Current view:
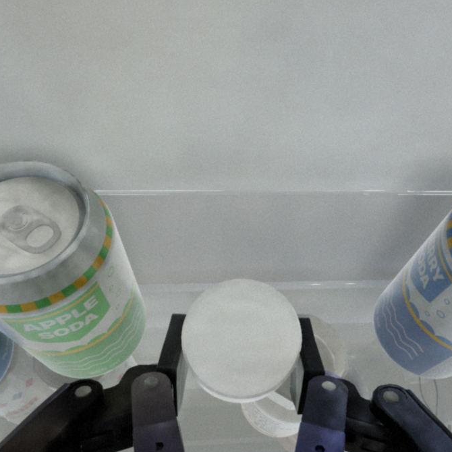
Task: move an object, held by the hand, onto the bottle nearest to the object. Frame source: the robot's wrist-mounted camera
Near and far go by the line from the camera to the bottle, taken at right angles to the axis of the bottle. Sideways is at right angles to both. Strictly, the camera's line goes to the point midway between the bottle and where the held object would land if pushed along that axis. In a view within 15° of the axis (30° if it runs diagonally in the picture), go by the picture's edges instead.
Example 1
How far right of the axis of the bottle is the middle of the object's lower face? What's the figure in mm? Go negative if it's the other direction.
-25.1
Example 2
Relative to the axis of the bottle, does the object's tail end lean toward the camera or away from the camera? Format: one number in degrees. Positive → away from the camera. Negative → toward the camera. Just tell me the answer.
-8
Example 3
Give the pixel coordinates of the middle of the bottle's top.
[303, 356]
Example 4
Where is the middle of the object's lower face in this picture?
[240, 344]
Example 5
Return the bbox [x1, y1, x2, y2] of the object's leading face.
[185, 292, 295, 403]
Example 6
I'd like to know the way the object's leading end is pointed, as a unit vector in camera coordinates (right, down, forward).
[-0.05, 0.39, 0.92]
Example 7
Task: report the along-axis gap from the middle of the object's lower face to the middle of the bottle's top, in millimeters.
5.2 mm
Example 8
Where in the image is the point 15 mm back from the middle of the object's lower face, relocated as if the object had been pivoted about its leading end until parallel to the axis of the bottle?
[243, 331]
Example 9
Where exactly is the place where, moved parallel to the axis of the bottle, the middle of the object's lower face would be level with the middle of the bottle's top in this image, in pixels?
[240, 348]
